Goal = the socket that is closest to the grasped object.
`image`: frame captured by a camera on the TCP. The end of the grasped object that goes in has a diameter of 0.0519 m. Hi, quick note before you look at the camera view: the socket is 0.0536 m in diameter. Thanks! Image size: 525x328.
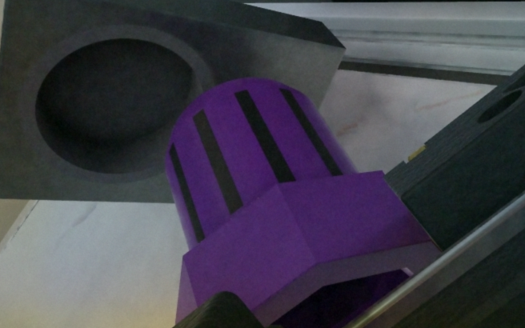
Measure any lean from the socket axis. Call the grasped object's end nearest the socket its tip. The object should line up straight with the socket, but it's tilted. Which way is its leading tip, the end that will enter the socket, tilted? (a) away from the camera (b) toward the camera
b
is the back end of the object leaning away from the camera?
yes
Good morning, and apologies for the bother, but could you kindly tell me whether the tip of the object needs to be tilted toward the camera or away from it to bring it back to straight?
Away
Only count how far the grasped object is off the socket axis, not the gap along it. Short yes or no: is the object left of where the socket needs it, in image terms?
No
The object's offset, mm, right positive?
33 mm
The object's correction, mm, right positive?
-33 mm
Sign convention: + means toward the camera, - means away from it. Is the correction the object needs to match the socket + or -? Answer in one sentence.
The correction is +.
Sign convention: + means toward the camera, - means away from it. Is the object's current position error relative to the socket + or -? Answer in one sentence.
The error is -.
